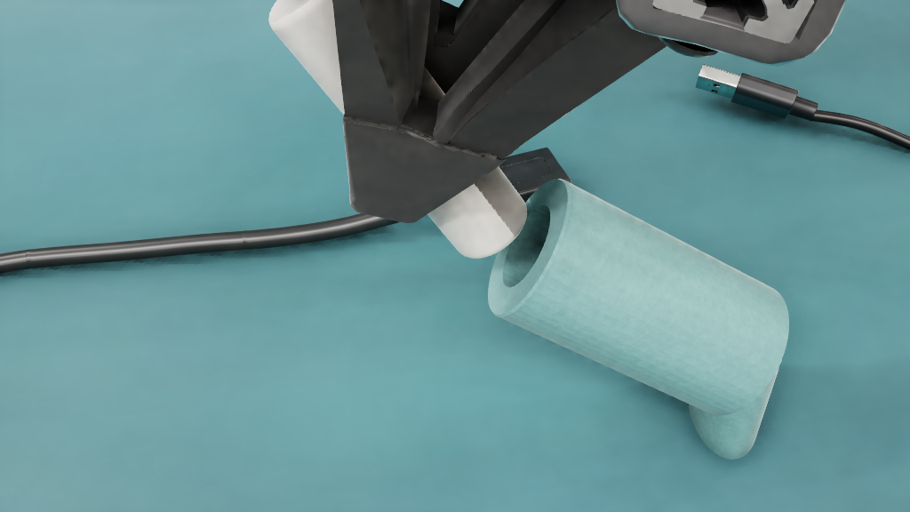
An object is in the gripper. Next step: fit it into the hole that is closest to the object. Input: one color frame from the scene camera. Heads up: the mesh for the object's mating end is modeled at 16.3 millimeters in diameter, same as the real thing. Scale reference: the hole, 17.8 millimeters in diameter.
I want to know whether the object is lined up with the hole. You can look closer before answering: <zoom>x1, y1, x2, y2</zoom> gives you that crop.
<zoom>390, 170, 580, 360</zoom>
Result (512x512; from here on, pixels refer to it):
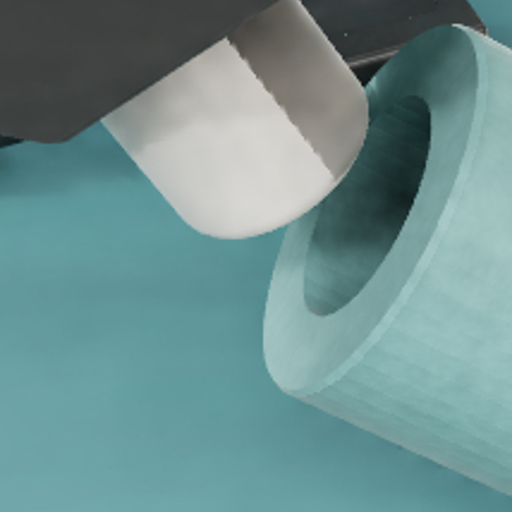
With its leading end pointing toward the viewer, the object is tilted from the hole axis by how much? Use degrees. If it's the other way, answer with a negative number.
-18
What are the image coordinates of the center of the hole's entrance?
(365, 205)
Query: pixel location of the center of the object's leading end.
(282, 165)
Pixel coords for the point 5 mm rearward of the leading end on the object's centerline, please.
(246, 119)
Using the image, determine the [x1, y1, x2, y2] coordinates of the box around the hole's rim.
[303, 95, 431, 316]
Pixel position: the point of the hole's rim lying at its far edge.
(329, 188)
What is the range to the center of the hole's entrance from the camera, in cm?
17.5 cm
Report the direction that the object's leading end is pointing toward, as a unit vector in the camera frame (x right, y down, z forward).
[0.54, 0.65, 0.54]
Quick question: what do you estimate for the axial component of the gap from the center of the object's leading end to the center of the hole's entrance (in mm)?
6.9 mm
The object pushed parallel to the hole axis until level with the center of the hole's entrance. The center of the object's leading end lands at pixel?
(363, 204)
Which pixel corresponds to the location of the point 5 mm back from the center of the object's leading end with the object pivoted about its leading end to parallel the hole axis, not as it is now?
(222, 136)
